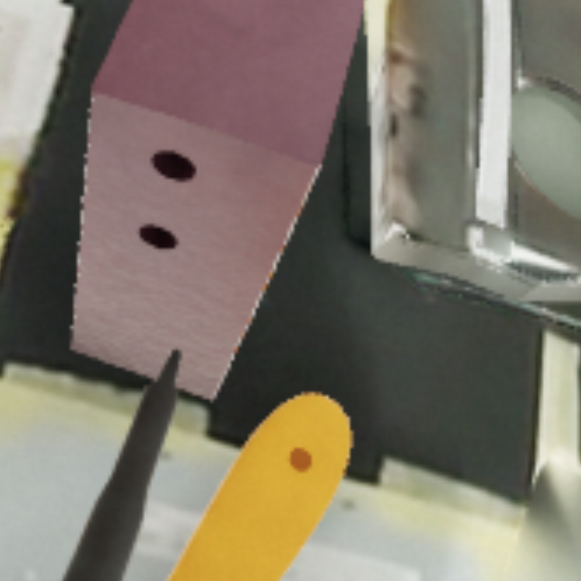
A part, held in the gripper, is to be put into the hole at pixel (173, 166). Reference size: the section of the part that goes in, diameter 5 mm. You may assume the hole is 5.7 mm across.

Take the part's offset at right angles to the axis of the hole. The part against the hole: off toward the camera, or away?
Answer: away

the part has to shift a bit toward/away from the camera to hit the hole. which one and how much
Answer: toward, 18 mm

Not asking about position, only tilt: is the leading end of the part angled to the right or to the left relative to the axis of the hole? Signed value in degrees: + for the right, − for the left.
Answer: 0
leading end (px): (176, 352)
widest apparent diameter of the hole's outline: 47 px
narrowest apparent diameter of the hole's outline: 26 px
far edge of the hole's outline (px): (169, 178)
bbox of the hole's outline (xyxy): [151, 151, 195, 181]
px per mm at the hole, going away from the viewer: 4.6
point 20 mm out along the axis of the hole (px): (121, 300)
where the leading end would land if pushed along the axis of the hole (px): (209, 259)
